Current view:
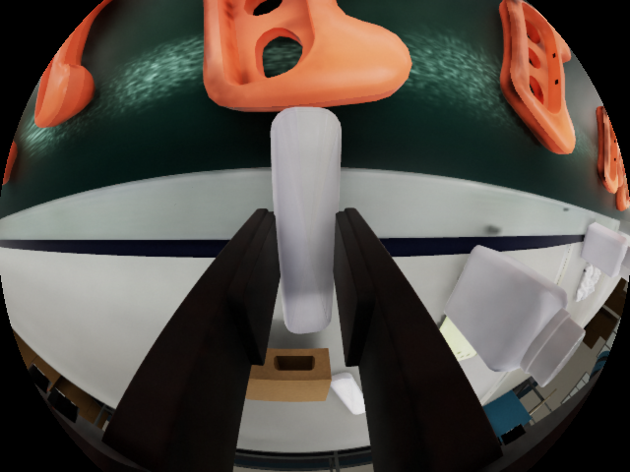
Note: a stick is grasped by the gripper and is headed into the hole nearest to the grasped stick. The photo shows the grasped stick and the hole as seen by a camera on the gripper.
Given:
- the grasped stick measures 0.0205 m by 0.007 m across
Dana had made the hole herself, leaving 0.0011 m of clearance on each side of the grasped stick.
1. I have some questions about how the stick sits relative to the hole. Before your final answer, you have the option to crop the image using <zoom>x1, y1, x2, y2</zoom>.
<zoom>210, 140, 480, 410</zoom>
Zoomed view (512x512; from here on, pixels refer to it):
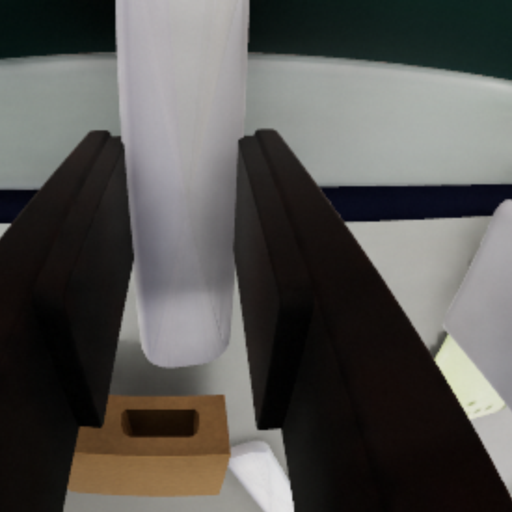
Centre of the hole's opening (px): (160, 423)
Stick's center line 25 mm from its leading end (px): (184, 280)
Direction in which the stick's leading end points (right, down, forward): [-0.01, 0.90, 0.44]
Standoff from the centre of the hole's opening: 29.3 mm
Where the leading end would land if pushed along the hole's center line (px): (186, 409)
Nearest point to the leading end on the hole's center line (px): (154, 375)
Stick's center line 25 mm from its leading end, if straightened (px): (186, 291)
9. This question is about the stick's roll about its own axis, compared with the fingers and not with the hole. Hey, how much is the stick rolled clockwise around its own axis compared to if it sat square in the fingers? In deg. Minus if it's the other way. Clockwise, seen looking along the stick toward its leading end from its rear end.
-10
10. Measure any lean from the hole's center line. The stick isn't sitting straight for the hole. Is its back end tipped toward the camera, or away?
Away
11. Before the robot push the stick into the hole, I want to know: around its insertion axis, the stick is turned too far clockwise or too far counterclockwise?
Too far counterclockwise
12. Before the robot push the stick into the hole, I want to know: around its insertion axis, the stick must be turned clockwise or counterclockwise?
Clockwise
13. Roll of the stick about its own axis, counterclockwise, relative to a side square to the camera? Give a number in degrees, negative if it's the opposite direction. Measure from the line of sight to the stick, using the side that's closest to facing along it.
8
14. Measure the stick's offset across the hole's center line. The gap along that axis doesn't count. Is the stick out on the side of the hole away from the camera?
Yes
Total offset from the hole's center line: 8.9 mm
